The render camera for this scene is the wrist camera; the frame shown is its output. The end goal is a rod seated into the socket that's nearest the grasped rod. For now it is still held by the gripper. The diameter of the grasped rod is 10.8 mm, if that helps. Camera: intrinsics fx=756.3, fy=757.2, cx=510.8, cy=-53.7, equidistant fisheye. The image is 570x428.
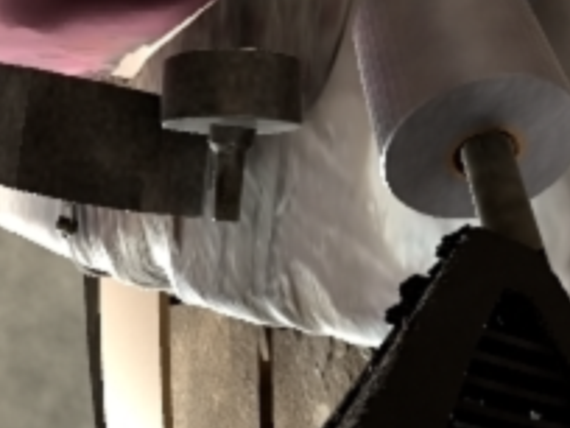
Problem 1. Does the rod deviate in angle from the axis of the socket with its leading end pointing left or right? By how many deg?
3.3° right
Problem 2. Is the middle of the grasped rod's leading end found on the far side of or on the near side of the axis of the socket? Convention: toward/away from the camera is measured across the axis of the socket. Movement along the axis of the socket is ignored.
near side
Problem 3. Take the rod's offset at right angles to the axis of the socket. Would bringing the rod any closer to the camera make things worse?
Yes
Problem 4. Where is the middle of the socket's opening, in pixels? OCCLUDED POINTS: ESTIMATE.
(486, 154)
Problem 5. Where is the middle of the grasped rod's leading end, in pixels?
(486, 146)
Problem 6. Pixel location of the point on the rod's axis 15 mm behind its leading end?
(501, 201)
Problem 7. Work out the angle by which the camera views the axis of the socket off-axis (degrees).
50.2
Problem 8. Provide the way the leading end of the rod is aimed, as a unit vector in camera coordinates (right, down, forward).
[-0.23, -0.56, 0.79]
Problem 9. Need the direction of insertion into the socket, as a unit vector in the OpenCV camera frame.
[-0.28, -0.52, 0.80]
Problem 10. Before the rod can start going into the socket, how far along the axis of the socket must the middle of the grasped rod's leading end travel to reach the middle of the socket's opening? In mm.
4 mm
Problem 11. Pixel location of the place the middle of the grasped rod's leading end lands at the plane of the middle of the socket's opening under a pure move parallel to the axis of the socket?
(481, 134)
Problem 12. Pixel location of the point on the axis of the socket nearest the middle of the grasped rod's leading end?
(490, 166)
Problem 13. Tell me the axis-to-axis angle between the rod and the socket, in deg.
3.7
